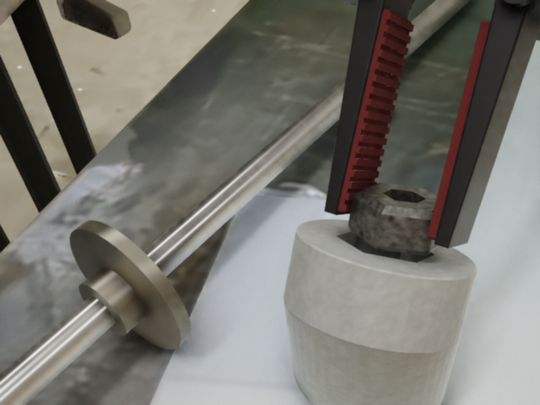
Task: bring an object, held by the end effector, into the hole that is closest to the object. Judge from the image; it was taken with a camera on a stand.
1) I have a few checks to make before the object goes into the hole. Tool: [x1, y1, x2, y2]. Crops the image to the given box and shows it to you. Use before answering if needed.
[290, 100, 490, 300]
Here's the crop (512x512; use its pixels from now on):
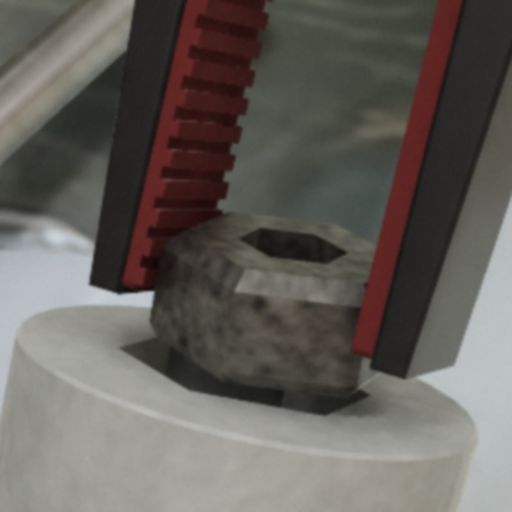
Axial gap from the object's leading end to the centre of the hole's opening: 4.0 mm
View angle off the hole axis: 76°
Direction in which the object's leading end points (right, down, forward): [-0.11, 0.94, 0.32]
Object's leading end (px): [273, 351]
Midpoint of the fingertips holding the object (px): [275, 302]
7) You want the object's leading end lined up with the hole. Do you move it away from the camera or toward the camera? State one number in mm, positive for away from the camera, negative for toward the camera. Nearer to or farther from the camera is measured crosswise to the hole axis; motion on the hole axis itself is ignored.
+1.3
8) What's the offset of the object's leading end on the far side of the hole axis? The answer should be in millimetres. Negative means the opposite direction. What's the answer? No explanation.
-1.3
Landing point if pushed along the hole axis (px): [267, 379]
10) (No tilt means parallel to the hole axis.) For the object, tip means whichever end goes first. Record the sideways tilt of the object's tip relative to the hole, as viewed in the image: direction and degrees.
Right, 2°
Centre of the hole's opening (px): [244, 371]
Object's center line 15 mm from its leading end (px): [292, 248]
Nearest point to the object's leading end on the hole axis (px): [250, 344]
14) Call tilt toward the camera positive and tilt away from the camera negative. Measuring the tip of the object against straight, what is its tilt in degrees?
-7°
